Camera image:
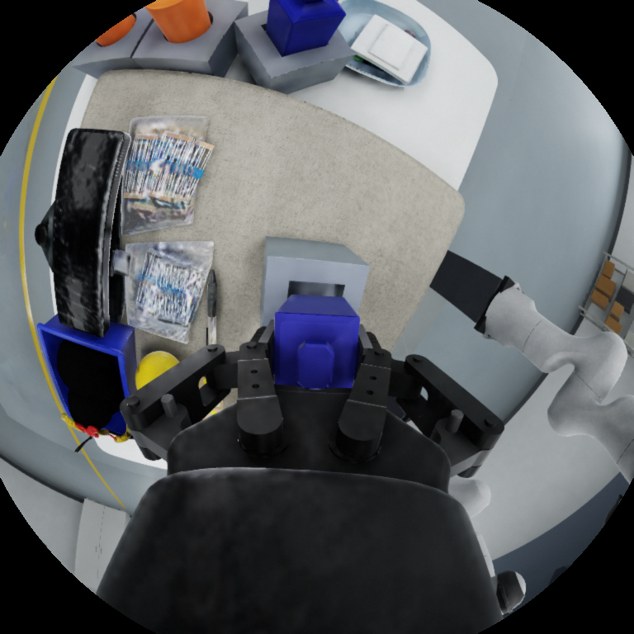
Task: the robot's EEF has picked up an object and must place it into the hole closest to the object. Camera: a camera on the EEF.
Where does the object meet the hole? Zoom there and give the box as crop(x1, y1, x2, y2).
crop(150, 230, 420, 500)
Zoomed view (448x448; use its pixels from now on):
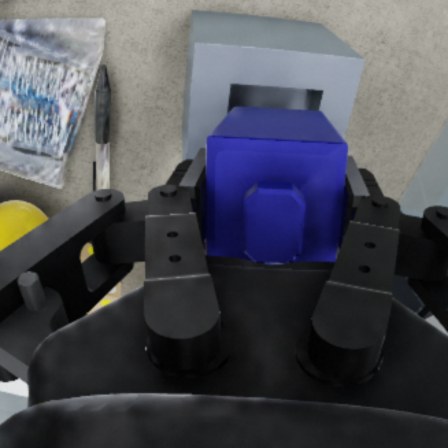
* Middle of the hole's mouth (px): (270, 129)
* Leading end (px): (275, 151)
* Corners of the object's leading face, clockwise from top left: (233, 106), (322, 110), (316, 195), (230, 191)
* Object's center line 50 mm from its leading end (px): (274, 181)
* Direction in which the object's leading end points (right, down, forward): [0.01, -0.21, 0.98]
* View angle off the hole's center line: 31°
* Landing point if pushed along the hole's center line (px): (269, 135)
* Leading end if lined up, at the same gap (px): (277, 145)

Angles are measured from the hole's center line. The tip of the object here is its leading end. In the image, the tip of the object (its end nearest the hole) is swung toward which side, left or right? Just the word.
right

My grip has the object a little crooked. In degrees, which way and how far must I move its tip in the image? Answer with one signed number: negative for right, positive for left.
5°

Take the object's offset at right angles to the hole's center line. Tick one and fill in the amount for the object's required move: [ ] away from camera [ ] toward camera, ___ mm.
Toward camera, 3.3 mm

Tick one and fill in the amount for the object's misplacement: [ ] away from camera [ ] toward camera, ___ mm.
Away from camera, 3.3 mm

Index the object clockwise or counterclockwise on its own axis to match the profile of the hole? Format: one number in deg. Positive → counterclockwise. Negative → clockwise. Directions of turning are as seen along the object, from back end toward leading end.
-4

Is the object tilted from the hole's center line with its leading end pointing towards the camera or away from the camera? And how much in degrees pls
Away, 23°

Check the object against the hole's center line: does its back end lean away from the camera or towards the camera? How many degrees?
Towards, 23°

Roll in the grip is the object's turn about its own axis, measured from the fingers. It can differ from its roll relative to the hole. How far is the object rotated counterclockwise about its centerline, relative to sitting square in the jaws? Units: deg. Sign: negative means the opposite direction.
0
